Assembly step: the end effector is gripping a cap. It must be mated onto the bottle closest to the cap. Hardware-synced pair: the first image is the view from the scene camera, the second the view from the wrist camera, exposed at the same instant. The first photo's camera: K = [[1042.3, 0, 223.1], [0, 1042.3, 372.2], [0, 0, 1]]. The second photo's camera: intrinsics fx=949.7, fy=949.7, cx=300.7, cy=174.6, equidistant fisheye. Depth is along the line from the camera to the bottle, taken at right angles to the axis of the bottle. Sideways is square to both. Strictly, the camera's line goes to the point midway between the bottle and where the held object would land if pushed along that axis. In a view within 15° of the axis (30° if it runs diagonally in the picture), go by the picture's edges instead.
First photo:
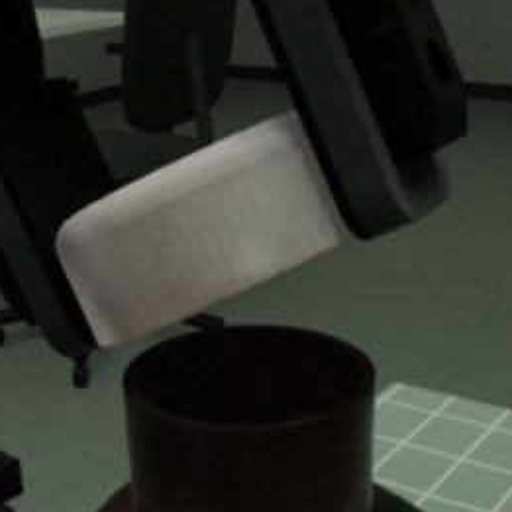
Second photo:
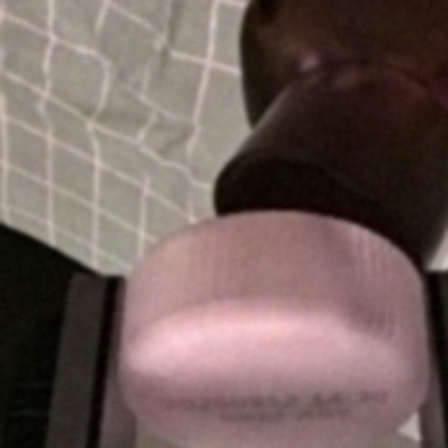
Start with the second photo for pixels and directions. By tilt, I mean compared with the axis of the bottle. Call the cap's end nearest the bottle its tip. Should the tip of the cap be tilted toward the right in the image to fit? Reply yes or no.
yes
